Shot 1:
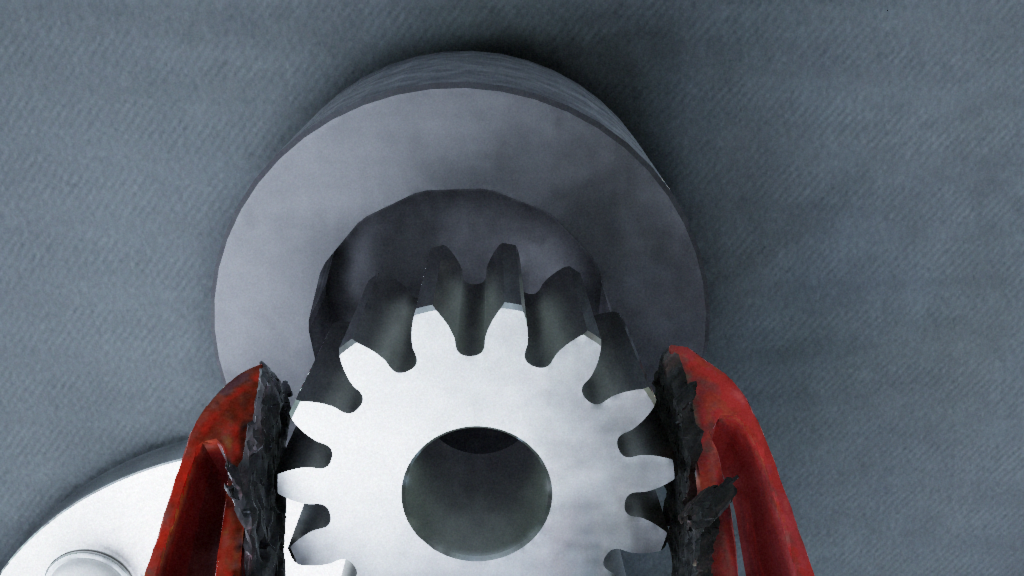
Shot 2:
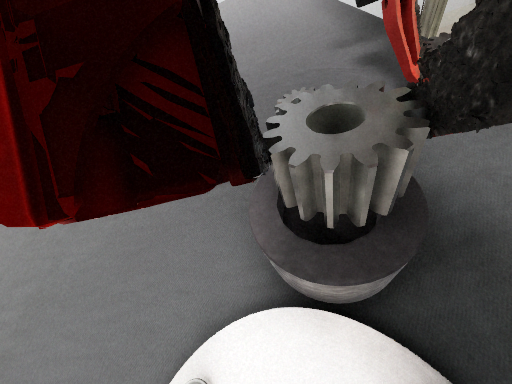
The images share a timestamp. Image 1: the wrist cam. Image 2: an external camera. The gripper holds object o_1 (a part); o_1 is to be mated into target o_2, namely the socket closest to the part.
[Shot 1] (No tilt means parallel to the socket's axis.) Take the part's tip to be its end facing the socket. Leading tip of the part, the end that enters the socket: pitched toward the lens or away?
Away
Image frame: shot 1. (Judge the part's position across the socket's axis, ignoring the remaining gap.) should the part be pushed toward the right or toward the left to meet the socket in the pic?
toward the left
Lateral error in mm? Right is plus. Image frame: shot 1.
3.0 mm
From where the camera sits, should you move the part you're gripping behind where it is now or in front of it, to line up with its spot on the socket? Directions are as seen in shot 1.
In front
